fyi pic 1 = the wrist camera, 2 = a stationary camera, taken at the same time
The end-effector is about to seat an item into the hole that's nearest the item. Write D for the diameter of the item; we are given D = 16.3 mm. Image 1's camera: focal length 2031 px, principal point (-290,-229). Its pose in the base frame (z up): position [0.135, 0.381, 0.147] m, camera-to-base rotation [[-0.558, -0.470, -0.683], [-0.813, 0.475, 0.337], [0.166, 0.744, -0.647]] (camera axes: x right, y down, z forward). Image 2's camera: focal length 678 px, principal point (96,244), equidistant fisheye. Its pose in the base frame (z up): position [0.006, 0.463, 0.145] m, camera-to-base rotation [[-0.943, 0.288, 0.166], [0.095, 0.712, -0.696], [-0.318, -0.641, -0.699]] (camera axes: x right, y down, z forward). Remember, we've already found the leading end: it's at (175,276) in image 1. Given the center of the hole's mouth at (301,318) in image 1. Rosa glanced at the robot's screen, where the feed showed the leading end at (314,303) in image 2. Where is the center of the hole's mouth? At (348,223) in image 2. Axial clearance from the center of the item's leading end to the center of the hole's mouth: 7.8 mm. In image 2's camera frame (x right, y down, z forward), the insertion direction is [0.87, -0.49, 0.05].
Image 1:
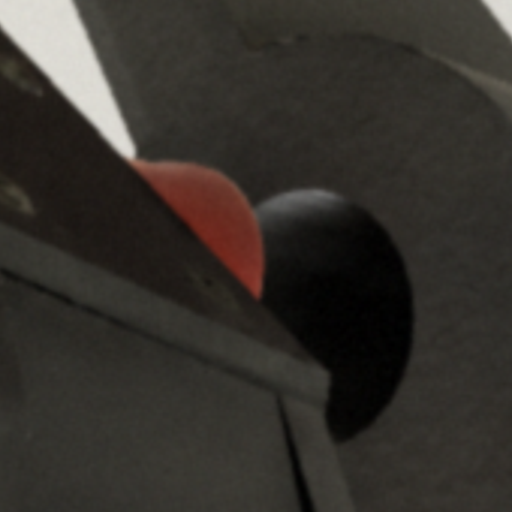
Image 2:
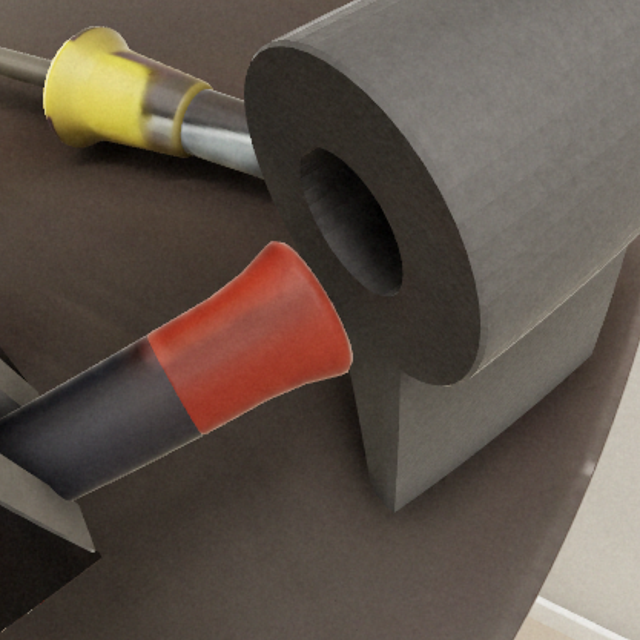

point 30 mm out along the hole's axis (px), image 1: (15,245)
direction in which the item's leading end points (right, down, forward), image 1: [0.75, 0.39, 0.54]
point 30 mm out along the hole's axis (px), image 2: (110,364)
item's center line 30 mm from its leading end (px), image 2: (73,440)
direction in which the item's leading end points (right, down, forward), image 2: [0.87, -0.49, -0.04]
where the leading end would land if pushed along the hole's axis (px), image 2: (371,267)
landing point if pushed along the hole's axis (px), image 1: (243,293)
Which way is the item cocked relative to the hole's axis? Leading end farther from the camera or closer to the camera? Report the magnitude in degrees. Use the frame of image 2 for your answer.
closer, 5°
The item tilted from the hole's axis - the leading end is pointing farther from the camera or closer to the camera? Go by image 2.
closer
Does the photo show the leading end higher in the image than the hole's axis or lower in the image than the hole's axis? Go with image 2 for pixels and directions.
lower
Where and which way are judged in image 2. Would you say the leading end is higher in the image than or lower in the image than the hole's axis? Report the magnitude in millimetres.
lower, 5.4 mm
